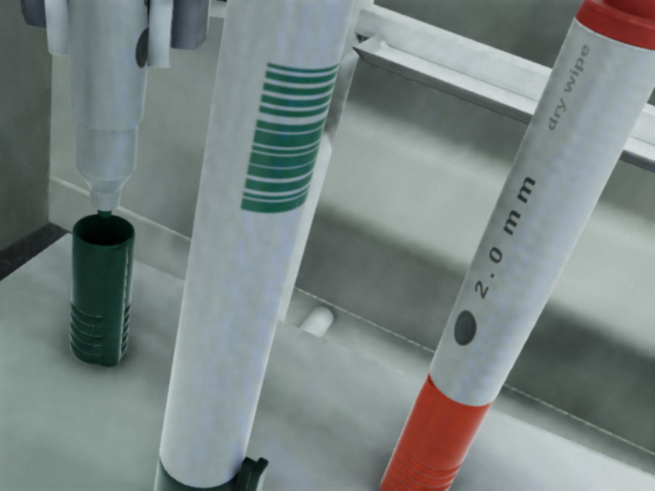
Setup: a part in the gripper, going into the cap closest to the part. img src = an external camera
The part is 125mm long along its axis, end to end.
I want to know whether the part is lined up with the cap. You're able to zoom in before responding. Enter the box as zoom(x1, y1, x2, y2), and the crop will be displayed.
zoom(30, 120, 210, 300)
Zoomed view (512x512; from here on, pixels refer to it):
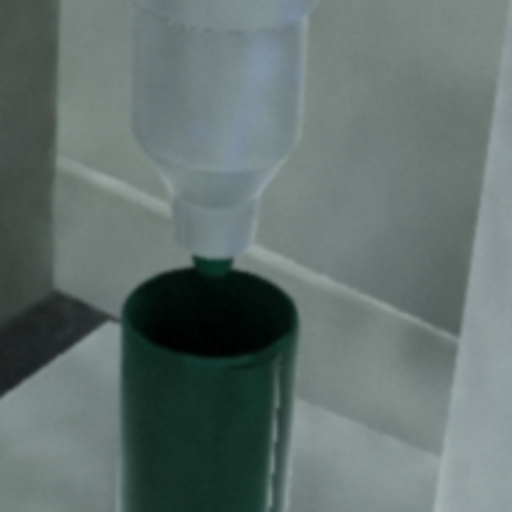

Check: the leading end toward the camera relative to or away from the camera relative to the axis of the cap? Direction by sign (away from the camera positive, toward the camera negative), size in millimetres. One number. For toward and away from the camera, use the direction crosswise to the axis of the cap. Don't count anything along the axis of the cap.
-0.5

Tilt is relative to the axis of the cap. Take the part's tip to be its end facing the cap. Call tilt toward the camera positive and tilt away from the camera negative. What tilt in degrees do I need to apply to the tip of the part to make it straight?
+3°

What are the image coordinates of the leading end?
(212, 272)

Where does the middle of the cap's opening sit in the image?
(212, 313)

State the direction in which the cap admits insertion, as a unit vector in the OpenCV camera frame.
[-0.23, 0.80, 0.55]

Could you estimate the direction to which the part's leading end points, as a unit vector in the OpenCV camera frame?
[-0.22, 0.77, 0.60]

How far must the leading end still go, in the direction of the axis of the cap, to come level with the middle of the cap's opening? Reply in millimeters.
4.9 mm

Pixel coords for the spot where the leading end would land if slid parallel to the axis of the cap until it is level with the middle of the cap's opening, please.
(209, 315)

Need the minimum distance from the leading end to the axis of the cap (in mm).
0.6 mm
